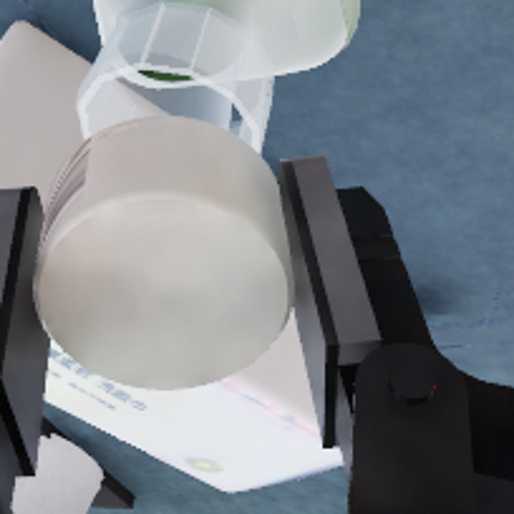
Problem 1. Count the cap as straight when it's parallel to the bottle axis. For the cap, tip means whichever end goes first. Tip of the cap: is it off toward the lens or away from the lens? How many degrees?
Away from the lens, 19°
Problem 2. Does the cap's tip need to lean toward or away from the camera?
It needs to lean toward the camera.
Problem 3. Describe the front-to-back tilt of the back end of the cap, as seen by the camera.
Leaning toward the camera
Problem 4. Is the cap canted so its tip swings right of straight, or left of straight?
Left
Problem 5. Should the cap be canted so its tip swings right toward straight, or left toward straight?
Right
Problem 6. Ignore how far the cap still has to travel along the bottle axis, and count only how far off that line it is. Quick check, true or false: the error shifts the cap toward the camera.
False
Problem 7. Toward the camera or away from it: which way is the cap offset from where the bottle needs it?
Away
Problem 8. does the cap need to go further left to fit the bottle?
yes
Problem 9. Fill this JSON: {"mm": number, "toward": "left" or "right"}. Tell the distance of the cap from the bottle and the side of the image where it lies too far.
{"mm": 4, "toward": "right"}
